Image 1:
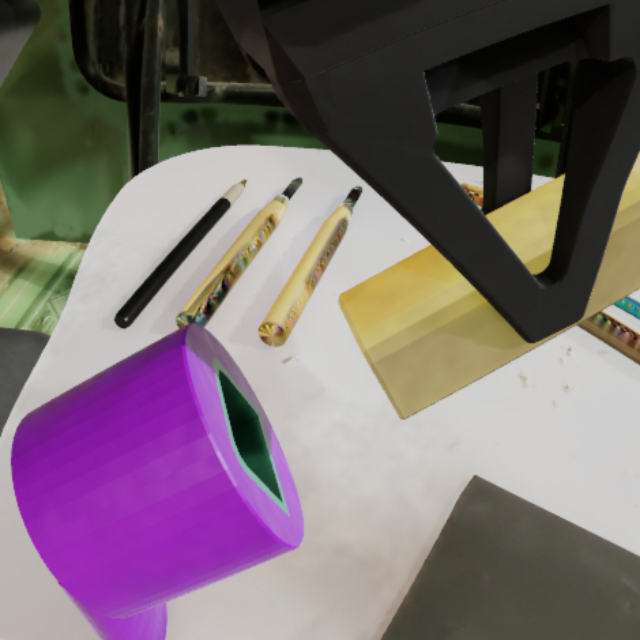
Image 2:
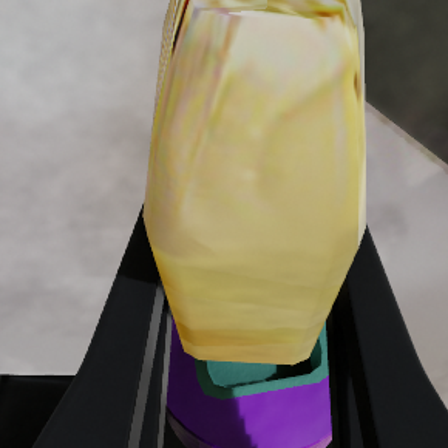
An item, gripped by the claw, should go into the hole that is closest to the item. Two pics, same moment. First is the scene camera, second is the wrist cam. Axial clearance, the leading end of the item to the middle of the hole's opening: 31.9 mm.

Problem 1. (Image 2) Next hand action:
Swing the item's back end 3° up in the image, pivoting on its leading end. Roll it 13° counterclockwise, as seen from its back end. Move the item 3.4 mm right and 3.2 mm up in the image. Then slide it straight in.

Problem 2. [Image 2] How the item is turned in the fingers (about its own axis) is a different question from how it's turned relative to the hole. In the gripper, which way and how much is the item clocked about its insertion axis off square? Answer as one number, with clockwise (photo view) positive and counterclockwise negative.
2°

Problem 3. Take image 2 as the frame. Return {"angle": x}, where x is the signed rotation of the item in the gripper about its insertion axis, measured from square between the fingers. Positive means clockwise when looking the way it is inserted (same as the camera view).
{"angle": 2}
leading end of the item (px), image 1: [365, 353]
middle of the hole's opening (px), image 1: [249, 433]
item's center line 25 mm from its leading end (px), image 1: [462, 300]
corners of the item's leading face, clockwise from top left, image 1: [331, 290], [370, 356], [401, 421], [359, 349]
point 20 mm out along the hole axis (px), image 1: [327, 395]
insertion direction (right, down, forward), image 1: [-0.89, 0.44, 0.12]
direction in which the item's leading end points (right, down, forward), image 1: [-0.87, 0.47, 0.15]
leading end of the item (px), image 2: [248, 309]
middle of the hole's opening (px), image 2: [260, 334]
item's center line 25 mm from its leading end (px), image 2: [250, 276]
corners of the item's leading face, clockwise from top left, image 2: [187, 255], [314, 261], [313, 366], [179, 359]
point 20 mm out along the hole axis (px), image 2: [263, 310]
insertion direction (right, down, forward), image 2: [-0.01, 0.45, 0.90]
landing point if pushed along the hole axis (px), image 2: [246, 347]
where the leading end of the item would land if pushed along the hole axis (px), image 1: [240, 414]

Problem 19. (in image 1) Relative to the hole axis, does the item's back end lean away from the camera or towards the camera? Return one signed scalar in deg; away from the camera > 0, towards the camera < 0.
-2

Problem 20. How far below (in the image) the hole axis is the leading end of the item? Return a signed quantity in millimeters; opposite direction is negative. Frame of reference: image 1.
-4.6

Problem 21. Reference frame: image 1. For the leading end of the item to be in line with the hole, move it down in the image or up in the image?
down
